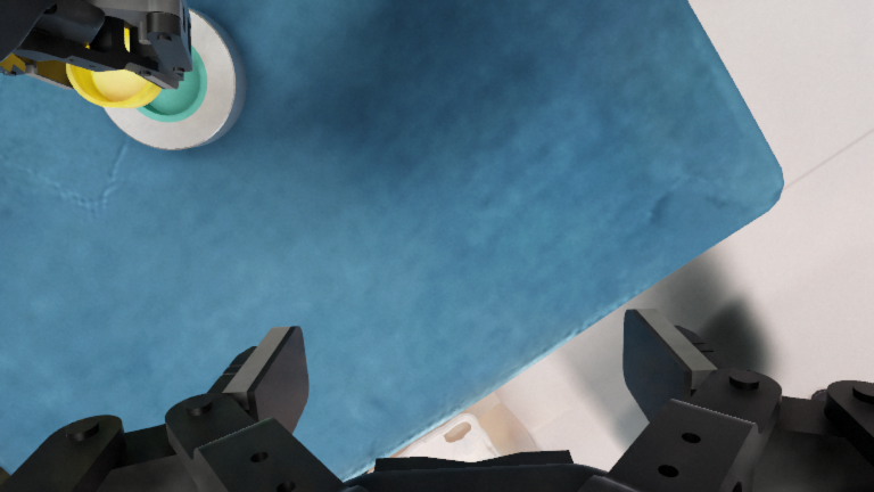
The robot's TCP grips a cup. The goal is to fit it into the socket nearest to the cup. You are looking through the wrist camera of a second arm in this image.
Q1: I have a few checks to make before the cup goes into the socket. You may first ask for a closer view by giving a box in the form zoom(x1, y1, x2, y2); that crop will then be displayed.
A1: zoom(50, 0, 220, 170)
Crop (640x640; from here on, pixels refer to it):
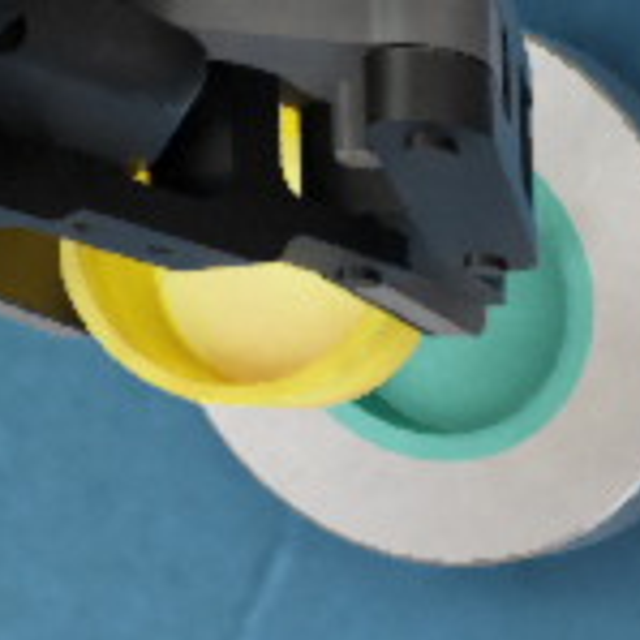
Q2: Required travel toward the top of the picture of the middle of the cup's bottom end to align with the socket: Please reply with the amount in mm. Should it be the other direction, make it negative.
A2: -1.4
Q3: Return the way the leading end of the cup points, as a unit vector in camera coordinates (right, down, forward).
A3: [-0.07, -0.04, 1.00]
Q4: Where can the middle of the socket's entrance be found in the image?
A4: [427, 291]
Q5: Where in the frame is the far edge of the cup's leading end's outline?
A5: [149, 255]
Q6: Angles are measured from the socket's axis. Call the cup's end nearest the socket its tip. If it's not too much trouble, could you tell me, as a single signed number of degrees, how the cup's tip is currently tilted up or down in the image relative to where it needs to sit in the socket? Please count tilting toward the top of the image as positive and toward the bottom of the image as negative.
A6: -12°
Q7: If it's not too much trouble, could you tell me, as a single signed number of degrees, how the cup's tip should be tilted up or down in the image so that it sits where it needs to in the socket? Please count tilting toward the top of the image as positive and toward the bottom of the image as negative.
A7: +12°
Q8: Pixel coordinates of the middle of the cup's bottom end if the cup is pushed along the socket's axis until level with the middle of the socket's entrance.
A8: [403, 280]
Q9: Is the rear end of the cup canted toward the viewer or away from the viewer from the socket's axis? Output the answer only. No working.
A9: Toward
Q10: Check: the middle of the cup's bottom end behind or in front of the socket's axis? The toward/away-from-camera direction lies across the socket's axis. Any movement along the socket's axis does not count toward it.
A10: Behind
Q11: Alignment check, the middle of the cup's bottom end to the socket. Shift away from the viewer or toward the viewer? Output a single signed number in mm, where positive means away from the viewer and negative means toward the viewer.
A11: -3.8
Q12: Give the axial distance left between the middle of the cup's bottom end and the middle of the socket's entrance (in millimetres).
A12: 32.1 mm
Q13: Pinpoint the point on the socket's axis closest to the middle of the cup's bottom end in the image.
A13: [321, 282]
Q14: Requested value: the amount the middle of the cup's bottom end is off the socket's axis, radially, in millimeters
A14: 4.1 mm
